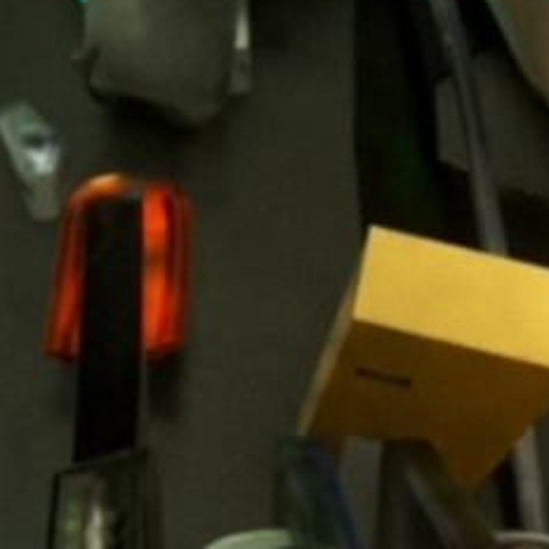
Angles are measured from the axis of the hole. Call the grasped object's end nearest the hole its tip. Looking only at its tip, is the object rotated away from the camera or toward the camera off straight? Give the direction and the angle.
Toward the camera, 16.4°
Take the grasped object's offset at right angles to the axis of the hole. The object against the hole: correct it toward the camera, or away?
away
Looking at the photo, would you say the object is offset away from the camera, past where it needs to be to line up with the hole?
No
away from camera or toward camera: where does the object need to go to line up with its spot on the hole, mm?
away from camera, 10.5 mm
